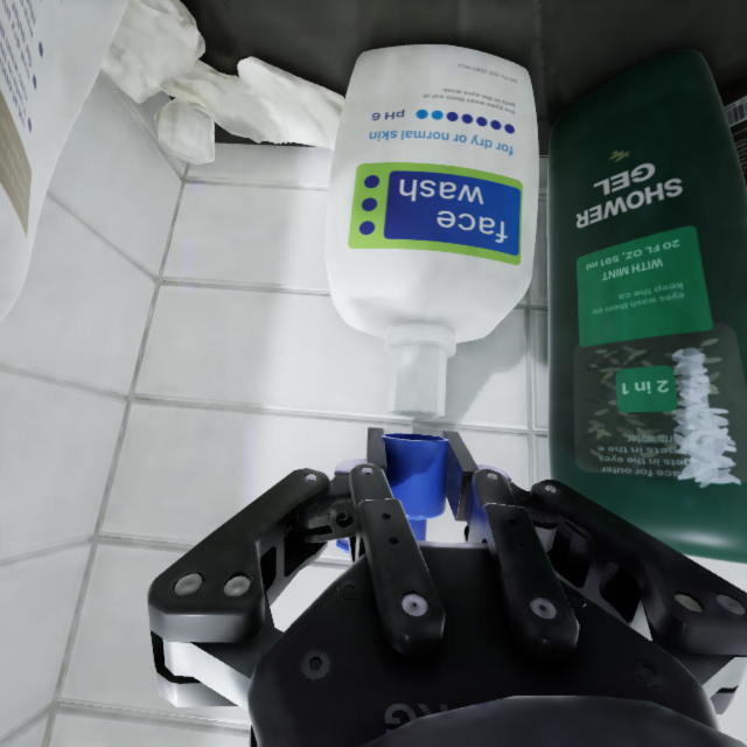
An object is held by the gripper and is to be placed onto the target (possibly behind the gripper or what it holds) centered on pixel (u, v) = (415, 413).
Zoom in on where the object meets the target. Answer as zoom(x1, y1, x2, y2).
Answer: zoom(340, 360, 520, 540)
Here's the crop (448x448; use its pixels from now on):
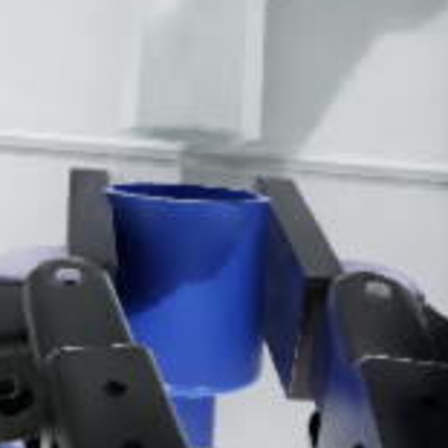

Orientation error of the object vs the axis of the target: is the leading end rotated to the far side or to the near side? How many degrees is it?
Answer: near side, 11°

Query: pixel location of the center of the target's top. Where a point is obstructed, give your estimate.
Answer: [188, 134]

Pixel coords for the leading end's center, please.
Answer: [184, 191]

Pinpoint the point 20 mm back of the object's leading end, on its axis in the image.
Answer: [179, 306]

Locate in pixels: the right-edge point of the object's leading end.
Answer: [273, 197]

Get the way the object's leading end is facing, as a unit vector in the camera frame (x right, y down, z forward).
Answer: [0.05, -1.00, 0.06]

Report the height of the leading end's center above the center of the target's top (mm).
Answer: 10.1 mm

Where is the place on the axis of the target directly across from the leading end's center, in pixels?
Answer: [185, 191]

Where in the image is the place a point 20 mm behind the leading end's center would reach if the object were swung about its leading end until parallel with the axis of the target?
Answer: [178, 309]

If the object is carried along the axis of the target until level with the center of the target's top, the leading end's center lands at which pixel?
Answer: [188, 134]
